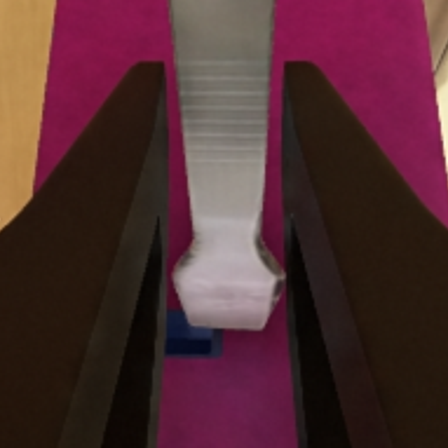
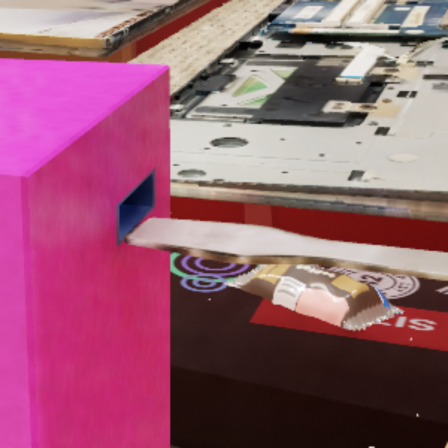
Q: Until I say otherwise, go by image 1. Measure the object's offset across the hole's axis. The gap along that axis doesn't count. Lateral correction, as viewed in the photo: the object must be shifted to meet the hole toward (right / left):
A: Left

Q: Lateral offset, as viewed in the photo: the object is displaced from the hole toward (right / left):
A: Right

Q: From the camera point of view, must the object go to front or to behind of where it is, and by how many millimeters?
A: To behind, 1.4 mm
